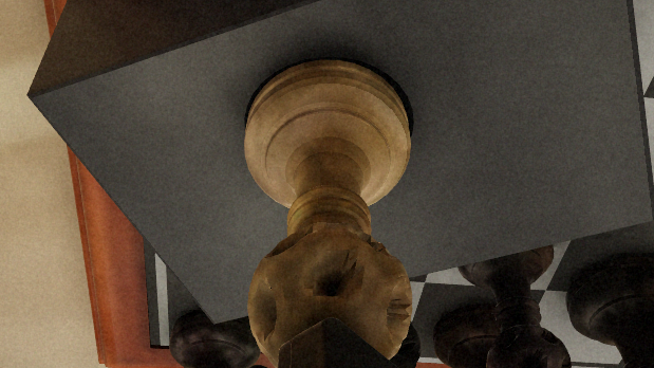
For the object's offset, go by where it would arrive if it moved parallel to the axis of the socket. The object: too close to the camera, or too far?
Too close
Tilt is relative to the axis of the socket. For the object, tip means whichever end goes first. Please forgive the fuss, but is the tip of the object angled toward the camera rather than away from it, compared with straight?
No
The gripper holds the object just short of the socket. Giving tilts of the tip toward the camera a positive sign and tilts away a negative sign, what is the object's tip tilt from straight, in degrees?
-8°
